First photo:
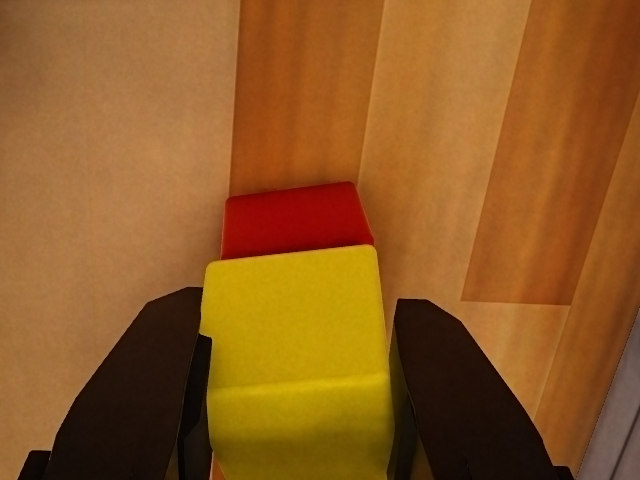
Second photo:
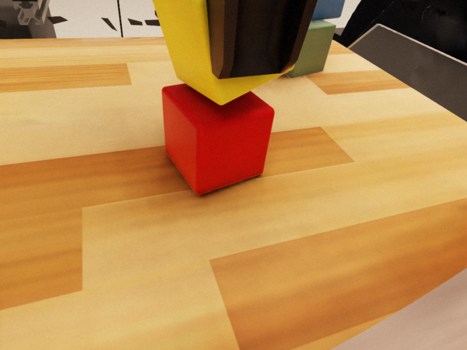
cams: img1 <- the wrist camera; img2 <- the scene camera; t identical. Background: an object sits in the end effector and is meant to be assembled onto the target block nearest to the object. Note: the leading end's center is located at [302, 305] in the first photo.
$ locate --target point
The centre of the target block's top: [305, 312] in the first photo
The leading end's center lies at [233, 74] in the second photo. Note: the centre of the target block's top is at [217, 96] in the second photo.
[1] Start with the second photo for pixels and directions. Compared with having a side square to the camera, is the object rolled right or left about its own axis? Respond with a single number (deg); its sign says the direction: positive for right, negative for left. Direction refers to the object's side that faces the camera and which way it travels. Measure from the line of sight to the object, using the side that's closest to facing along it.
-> 30
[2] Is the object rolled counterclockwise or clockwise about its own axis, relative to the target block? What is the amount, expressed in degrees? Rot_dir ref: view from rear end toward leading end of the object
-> counterclockwise, 3 deg
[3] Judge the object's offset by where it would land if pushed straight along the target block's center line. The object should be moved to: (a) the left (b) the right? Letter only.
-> a
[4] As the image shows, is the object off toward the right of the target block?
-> Yes
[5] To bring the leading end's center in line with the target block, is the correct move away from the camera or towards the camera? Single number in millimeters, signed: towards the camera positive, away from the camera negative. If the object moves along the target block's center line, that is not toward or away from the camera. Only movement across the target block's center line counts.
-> 4
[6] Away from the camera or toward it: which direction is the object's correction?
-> Toward the camera.
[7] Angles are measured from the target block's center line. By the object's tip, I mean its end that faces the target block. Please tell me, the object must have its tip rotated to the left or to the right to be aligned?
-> To the left.
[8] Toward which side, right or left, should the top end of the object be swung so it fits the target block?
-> right
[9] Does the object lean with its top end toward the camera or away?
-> toward
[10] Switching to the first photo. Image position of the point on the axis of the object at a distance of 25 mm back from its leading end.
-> [302, 419]
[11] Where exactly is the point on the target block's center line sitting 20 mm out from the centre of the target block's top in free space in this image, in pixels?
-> [315, 375]
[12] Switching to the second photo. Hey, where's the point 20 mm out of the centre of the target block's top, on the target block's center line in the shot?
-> [221, 36]
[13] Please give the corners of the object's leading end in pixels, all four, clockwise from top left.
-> [176, 79], [242, 49], [296, 69], [221, 108]
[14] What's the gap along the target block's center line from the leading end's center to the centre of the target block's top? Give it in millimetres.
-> 7 mm
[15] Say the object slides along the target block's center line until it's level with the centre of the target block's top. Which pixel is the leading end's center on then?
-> [231, 93]
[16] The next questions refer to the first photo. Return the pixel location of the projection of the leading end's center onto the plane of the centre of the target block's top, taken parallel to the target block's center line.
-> [299, 286]
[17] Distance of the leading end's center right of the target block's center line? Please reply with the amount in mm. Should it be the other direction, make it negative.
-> 0
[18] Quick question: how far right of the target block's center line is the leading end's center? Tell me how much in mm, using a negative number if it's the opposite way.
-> 0
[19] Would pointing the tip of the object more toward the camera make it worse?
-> Yes
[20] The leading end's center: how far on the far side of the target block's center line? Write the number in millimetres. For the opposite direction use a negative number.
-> -6
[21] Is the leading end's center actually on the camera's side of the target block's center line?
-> yes
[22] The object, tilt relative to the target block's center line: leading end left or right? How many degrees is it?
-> right, 6 deg
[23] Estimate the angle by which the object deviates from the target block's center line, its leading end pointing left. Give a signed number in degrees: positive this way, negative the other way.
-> -6
